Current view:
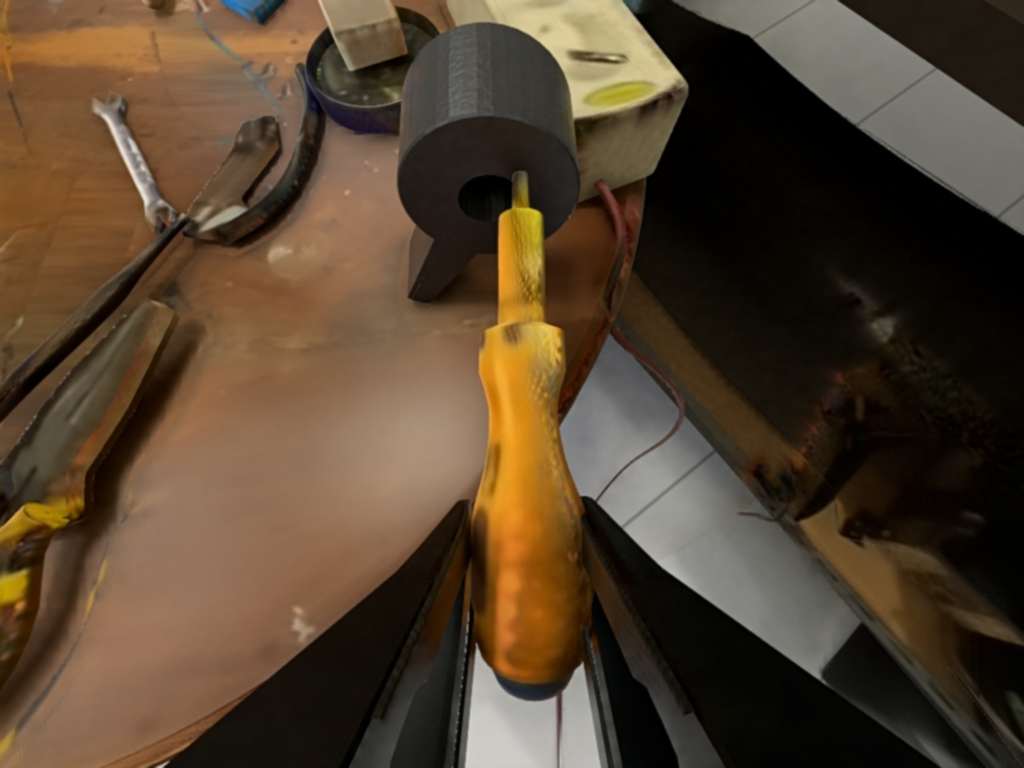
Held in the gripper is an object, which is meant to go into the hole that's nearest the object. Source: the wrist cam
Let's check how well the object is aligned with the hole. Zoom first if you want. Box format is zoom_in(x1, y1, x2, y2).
zoom_in(390, 80, 660, 350)
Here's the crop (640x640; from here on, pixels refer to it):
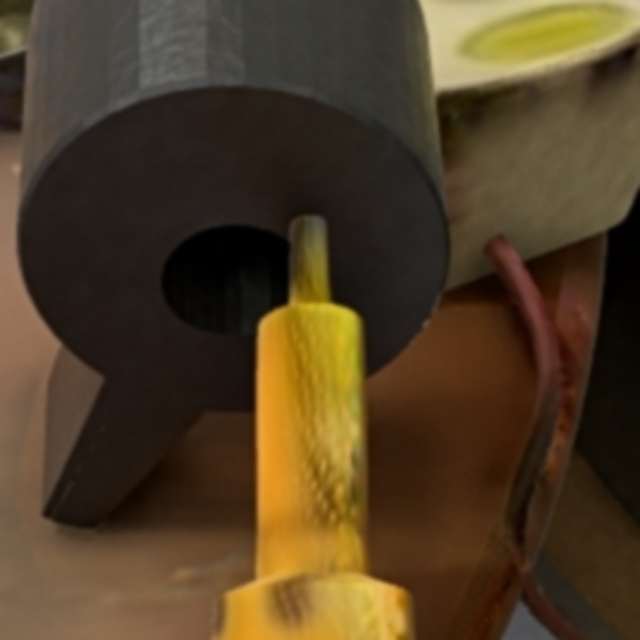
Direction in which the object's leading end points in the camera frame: [-0.02, -1.00, 0.03]

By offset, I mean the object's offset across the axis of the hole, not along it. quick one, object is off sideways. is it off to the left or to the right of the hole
to the right

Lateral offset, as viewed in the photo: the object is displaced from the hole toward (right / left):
Right
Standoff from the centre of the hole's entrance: 0.7 mm
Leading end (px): (309, 226)
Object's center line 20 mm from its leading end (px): (312, 411)
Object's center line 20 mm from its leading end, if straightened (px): (317, 387)

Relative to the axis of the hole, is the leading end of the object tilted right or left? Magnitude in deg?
Right, 1 deg

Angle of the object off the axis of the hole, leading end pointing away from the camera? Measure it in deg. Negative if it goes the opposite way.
-14

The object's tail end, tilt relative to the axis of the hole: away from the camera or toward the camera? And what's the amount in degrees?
Away, 14 deg
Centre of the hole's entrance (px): (236, 286)

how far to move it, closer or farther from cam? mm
farther, 8.9 mm

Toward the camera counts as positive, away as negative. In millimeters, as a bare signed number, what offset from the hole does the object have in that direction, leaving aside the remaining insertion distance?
8.9
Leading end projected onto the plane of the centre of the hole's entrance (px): (308, 221)
